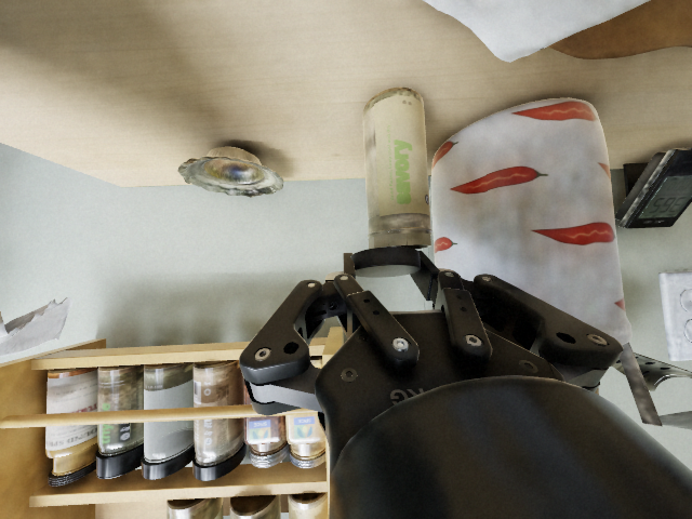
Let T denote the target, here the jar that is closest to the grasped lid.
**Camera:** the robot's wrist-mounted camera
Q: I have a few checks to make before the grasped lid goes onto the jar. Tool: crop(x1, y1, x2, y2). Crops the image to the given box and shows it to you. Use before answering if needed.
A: crop(320, 190, 480, 350)
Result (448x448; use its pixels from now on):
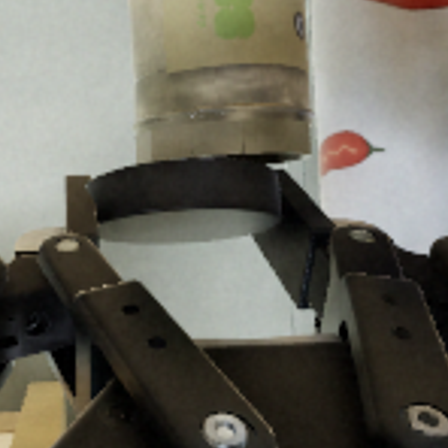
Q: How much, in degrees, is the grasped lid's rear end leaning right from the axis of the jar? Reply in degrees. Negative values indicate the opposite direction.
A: 2
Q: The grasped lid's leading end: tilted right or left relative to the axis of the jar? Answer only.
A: Left
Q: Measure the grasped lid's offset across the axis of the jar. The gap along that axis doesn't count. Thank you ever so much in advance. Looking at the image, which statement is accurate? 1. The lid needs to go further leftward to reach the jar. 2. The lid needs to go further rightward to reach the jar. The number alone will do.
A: 2
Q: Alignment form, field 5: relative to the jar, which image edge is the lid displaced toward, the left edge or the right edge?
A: Left edge
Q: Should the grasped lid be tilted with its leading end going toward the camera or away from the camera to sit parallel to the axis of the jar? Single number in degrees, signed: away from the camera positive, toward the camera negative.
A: -11
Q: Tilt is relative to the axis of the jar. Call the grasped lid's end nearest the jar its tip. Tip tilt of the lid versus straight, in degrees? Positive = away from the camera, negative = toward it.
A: +11°
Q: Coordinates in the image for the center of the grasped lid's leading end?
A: (178, 185)
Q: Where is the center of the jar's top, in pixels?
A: (221, 162)
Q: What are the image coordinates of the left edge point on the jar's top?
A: (137, 167)
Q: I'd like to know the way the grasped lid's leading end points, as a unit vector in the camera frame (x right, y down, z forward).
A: [-0.03, -0.97, 0.24]
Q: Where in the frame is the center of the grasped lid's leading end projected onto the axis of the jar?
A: (222, 183)
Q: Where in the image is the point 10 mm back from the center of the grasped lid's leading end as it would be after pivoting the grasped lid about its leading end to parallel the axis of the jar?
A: (180, 223)
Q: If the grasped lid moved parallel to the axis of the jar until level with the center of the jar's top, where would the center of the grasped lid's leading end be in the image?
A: (177, 165)
